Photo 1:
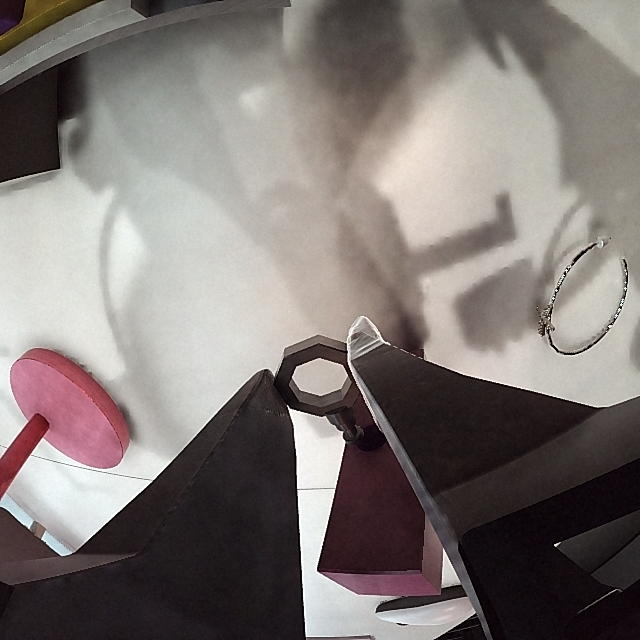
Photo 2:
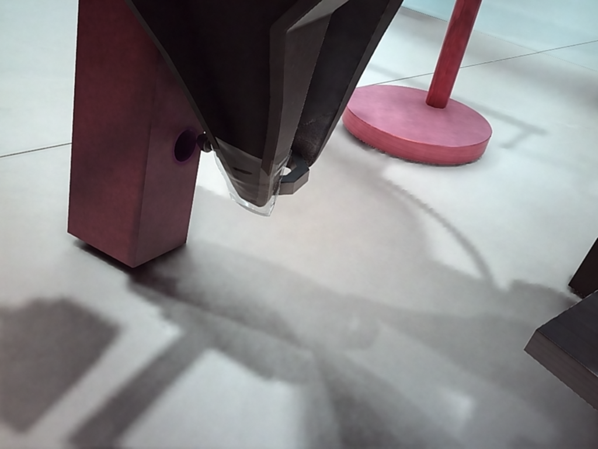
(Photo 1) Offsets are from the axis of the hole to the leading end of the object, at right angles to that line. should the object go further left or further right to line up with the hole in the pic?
further right
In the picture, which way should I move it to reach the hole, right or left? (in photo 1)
right
